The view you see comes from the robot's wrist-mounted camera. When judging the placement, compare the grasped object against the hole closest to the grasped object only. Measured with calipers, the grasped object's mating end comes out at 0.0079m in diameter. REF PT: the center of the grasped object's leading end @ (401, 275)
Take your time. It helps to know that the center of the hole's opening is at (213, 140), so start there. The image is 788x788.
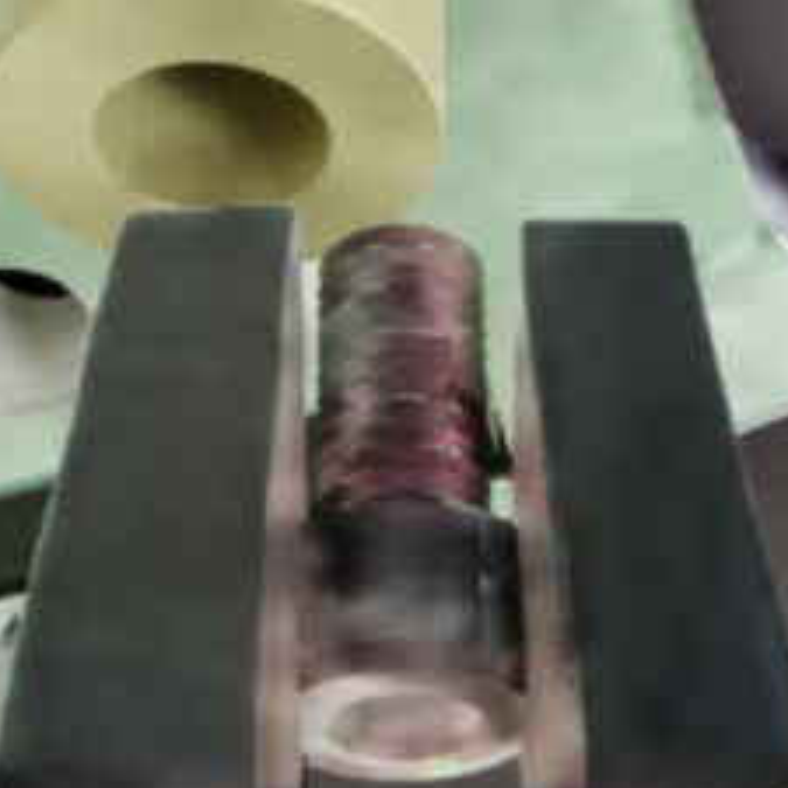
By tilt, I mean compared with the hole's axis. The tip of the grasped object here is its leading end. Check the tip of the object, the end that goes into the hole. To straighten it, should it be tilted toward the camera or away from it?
Toward the camera
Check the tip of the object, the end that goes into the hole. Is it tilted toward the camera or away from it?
Away from it
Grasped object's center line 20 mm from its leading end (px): (405, 651)
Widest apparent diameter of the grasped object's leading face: 166 px
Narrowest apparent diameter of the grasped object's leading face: 99 px
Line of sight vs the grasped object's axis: 53.1°
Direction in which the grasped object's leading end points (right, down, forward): [-0.03, -0.85, 0.53]
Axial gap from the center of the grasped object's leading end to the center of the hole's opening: 8.0 mm
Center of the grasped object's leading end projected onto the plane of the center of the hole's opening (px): (400, 143)
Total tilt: 2.3°
